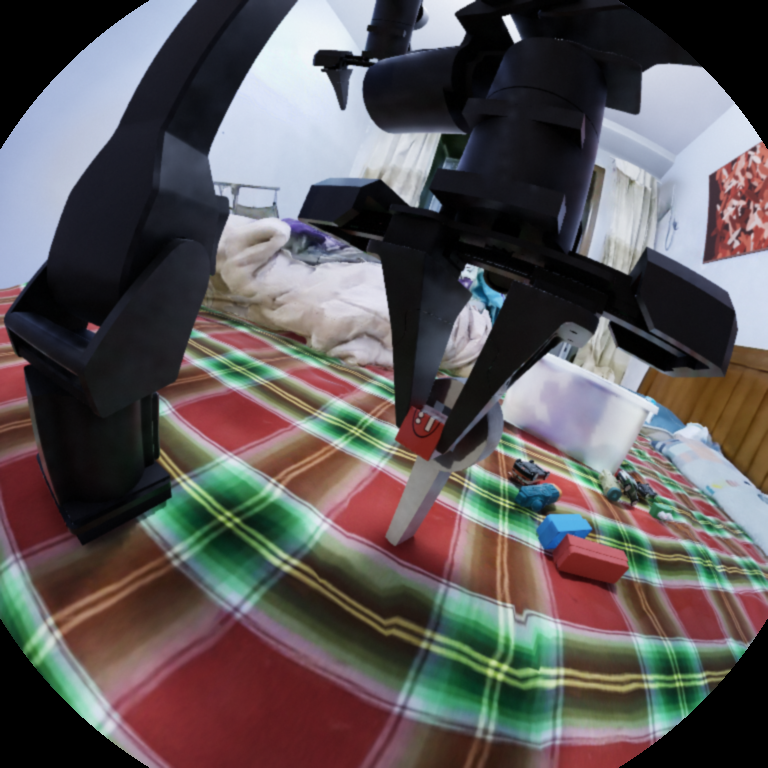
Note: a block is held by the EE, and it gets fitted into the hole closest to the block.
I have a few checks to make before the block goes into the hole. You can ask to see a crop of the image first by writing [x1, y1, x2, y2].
[380, 380, 490, 490]
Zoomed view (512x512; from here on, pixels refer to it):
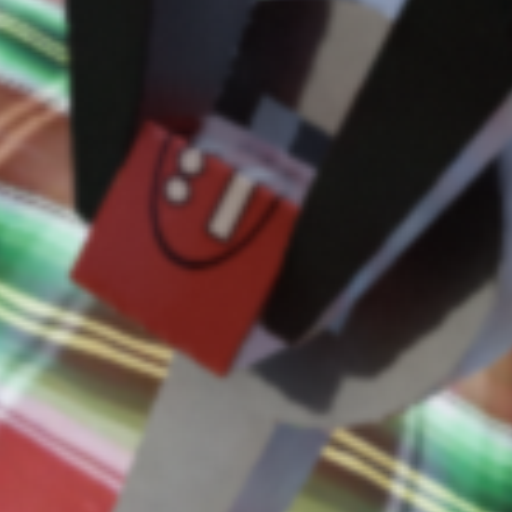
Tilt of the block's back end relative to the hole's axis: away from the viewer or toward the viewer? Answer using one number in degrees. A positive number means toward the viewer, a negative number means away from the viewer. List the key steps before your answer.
If it were straight, the block would be seen about 34° from end-on
It's seen about 21° from end-on
Its back end leans 34 - 21 = 13° toward the viewer, so its leading end points away from the viewer
Answer: +13
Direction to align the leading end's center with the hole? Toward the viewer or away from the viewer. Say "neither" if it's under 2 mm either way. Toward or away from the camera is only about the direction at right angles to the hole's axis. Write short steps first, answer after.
Leading end at (252, 230), hole at (300, 213)
Gap along the axis ≈ 4.8 mm
Pushed straight in, it lands at (277, 223)
Its miss has a component of 24.6 px away from the viewer
Scale that way ≈ 8.37 px/mm
Offset = 24.6 / 8.37 = 2.9 mm
Answer: Toward
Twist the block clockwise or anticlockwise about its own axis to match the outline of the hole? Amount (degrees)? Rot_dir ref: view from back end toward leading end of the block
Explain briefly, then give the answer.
Across its leading end, its midline runs from (214, 303) to (290, 154)
Matched to the hole, that would run from (215, 303) to (289, 154)
So it's rolled about 1° clockwise
Answer: Anticlockwise, 1°
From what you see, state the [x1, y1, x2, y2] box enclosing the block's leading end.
[144, 112, 366, 348]
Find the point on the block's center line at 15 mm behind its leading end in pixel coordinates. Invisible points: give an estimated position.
(193, 246)
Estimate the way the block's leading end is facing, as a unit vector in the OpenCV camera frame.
[0.50, 0.04, 0.87]
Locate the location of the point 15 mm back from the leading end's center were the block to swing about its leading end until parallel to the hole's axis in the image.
(163, 252)
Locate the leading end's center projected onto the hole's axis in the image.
(275, 220)
